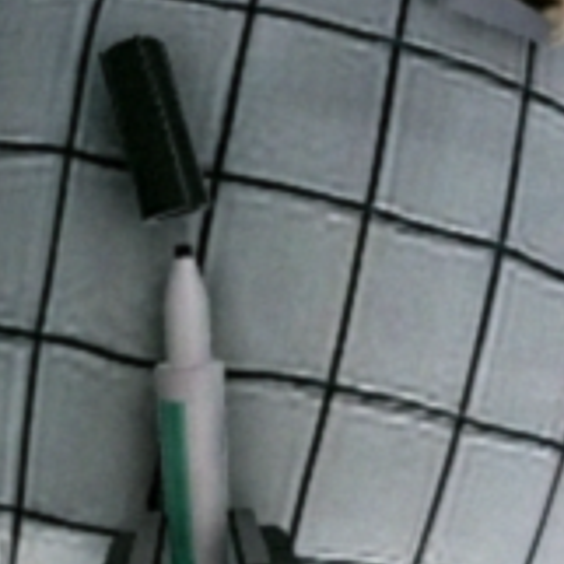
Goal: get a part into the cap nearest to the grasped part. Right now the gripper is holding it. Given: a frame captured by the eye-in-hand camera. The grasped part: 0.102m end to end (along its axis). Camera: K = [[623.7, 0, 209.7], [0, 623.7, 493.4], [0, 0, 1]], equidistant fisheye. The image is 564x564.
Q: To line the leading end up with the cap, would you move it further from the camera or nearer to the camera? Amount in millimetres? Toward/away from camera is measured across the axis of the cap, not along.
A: Can't tell exactly from this view: probably between 4.0 mm nearer and 24.0 mm further. A closer look or another angle would help.
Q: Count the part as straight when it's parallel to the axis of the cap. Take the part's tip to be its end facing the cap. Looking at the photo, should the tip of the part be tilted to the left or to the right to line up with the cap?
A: To the left.
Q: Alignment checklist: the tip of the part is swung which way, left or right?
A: right
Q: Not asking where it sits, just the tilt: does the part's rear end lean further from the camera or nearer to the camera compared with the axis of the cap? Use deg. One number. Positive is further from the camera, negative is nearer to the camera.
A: 1
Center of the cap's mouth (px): [177, 214]
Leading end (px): [182, 244]
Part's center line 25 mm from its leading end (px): [188, 353]
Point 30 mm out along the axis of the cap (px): [210, 341]
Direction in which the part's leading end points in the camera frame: [-0.05, -0.94, -0.34]
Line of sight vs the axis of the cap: 83 degrees
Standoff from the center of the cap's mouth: 7.0 mm
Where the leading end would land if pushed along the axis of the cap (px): [174, 214]
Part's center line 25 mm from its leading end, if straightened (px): [210, 350]
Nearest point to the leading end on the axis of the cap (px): [185, 243]
